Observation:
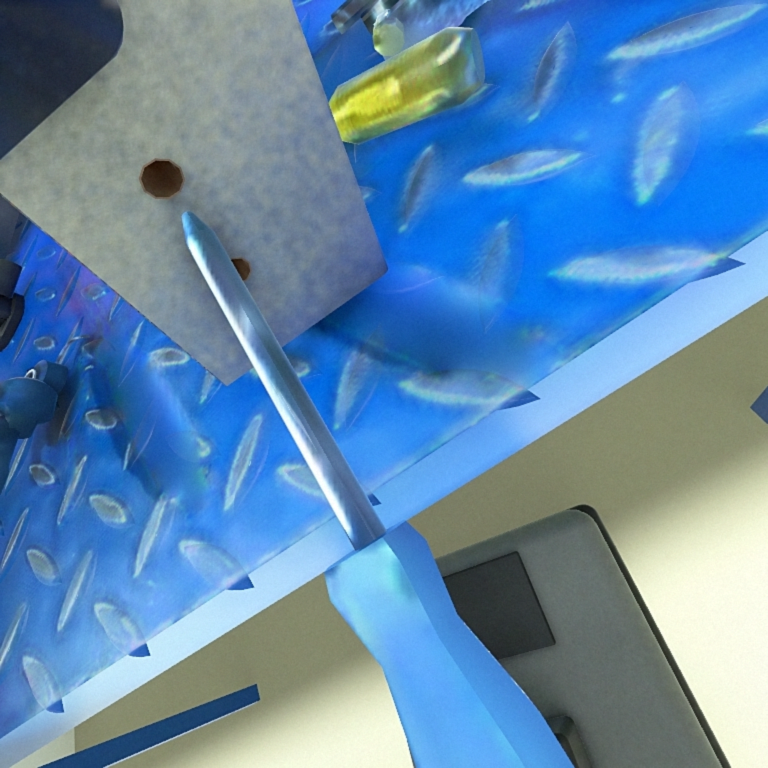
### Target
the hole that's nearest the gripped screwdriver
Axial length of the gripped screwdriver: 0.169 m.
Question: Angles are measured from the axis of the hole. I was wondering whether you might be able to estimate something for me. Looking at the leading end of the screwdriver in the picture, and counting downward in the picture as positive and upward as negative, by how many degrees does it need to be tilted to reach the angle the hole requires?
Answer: +22°
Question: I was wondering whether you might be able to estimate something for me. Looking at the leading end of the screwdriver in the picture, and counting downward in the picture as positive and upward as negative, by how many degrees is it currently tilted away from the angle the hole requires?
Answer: -22°
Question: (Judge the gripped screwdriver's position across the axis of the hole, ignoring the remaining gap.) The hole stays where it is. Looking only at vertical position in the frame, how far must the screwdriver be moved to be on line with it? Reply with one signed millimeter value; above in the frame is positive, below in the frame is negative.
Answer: +7.0 mm
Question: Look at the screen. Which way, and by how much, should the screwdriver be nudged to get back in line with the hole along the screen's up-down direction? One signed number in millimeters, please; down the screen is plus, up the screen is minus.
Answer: -7.0 mm
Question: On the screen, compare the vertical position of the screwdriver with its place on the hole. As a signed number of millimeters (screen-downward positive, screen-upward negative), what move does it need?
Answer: -7.0 mm
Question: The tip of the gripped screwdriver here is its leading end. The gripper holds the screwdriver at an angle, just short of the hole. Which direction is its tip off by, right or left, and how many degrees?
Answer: Left, 2 degrees
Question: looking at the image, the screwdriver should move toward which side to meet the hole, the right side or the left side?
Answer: the left side
